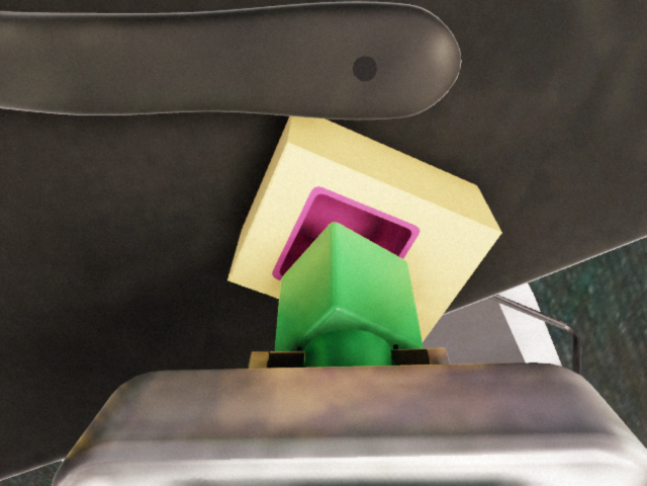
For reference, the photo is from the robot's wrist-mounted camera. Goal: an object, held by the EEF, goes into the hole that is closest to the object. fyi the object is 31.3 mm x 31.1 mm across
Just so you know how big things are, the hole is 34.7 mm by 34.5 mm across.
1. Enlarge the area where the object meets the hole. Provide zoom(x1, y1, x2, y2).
zoom(210, 150, 450, 390)
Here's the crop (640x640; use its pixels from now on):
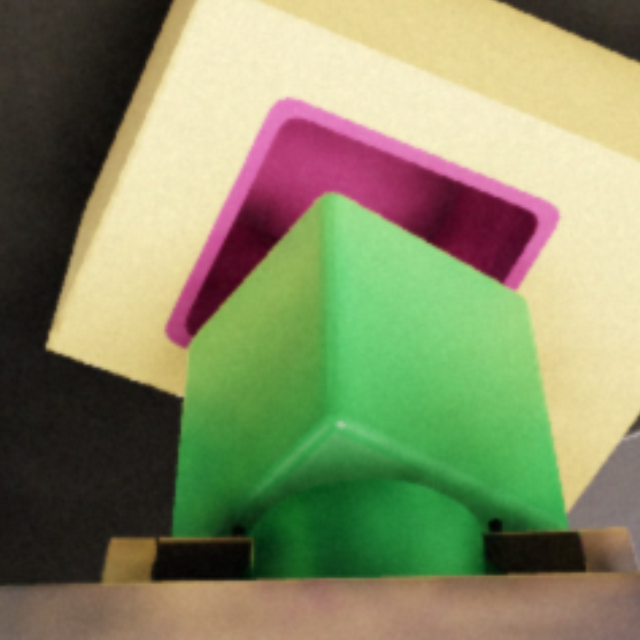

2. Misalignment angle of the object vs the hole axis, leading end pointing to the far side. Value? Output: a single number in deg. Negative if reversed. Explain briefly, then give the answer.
If it were straight, the object would be seen about 35° from end-on
It's seen about 43° from end-on
Its back end leans 43 - 35 = 8° to the far side, so its leading end points to the near side
Final answer: -8

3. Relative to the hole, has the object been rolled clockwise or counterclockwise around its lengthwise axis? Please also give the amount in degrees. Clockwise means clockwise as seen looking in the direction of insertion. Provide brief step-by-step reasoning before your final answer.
Across its leading end, its midline runs from [251, 266] to [455, 372]
Matched to the hole, that would run from [240, 282] to [468, 358]
So it's rolled about 11° clockwise
Final answer: clockwise, 11°

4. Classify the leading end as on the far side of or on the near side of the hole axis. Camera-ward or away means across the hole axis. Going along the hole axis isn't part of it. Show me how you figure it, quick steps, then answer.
Leading end at [356, 321], hole at [357, 275]
Gap along the axis ≈ 5.8 mm
Pushed straight in, it lands at [355, 295]
Its miss has a component of 19.1 px to the far side
Scale that way ≈ 6.63 px/mm
Offset = 19.1 / 6.63 = 2.9 mm
Final answer: far side

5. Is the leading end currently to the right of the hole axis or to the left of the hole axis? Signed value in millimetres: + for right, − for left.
-0.3

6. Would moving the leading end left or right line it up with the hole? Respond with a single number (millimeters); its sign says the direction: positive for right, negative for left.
0.3

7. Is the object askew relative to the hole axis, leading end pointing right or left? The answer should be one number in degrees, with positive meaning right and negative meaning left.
0

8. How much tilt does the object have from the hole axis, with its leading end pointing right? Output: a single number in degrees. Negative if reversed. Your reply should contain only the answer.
0

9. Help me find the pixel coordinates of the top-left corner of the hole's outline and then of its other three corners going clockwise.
[287, 111], [545, 216], [418, 419], [179, 332]

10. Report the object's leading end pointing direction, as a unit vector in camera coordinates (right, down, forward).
[0.00, -0.65, 0.76]

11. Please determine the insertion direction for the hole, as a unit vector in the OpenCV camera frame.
[0.01, -0.53, 0.85]
